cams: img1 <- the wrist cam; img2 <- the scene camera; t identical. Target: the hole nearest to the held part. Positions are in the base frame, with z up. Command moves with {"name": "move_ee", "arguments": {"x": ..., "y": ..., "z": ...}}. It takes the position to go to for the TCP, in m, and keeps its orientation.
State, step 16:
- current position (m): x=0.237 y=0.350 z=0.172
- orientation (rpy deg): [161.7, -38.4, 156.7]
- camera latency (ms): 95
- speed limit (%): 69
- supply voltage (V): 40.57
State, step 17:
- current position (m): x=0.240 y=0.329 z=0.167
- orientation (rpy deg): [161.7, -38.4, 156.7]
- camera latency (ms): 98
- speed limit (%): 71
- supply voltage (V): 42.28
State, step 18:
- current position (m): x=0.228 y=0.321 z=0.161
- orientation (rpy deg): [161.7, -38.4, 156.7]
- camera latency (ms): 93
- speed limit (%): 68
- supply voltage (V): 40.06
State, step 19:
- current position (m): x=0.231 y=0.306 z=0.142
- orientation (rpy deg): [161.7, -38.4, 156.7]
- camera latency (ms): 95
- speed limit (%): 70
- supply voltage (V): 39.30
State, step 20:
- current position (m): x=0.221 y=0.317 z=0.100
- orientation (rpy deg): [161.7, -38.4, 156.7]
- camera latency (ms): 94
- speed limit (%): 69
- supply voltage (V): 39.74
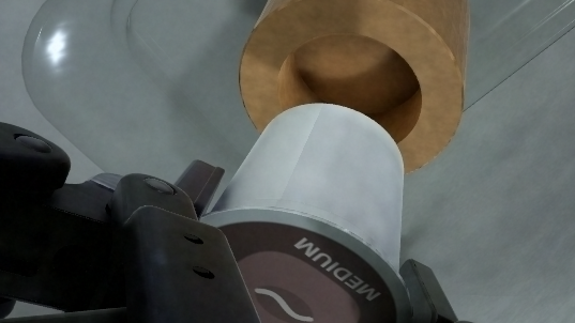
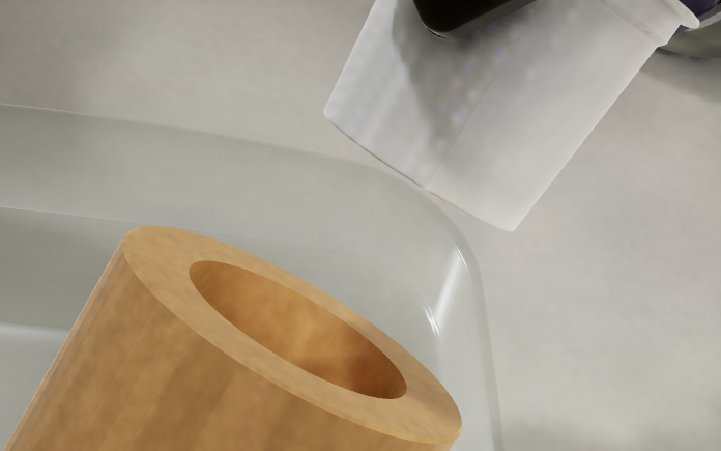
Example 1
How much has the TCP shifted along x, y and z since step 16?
x=-0.016 y=-0.033 z=-0.072
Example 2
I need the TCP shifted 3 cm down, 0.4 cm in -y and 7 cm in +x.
{"name": "move_ee", "arguments": {"x": 0.291, "y": 0.313, "z": 0.070}}
